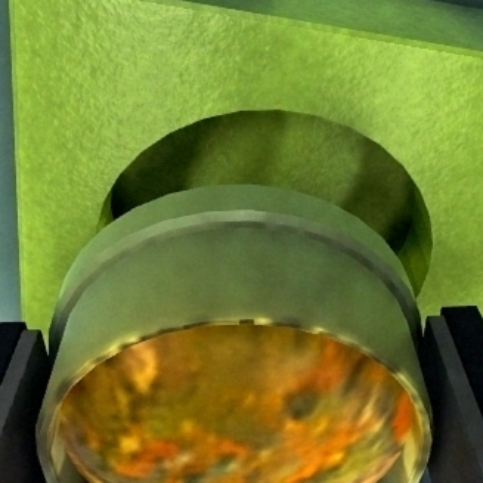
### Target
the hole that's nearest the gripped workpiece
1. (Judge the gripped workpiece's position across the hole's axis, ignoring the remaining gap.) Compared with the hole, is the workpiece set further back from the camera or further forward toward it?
Further back

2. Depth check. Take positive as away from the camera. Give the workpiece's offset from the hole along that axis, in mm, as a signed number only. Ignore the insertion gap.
+7

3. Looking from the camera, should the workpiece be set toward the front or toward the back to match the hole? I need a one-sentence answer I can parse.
It should be set toward the front.

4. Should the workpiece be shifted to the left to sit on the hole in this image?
No

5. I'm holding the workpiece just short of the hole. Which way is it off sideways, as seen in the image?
Left.
